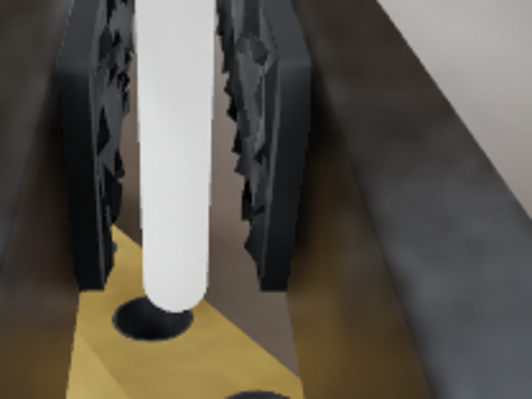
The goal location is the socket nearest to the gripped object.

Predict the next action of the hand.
Swing the gripped object's back end 25° to the far side, pivoting on its leading end. Move the gripped object 4.1 mm left and 2.1 mm to the near side. Then guide it straight in.
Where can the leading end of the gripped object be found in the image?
(175, 285)
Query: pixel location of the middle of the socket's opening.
(152, 317)
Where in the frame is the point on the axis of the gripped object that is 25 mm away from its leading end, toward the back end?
(175, 182)
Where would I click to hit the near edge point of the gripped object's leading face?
(176, 314)
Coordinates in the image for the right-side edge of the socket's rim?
(189, 316)
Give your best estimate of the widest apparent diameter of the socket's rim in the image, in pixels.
74
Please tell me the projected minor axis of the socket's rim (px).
42
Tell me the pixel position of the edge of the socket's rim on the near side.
(152, 339)
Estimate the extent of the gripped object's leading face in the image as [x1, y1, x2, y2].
[143, 258, 206, 314]
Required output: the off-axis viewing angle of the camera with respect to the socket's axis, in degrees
60
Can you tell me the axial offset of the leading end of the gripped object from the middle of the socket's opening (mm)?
4.5
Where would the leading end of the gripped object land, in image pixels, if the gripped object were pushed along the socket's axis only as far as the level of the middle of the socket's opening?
(175, 309)
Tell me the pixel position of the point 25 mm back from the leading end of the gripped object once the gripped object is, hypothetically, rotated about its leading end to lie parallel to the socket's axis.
(173, 148)
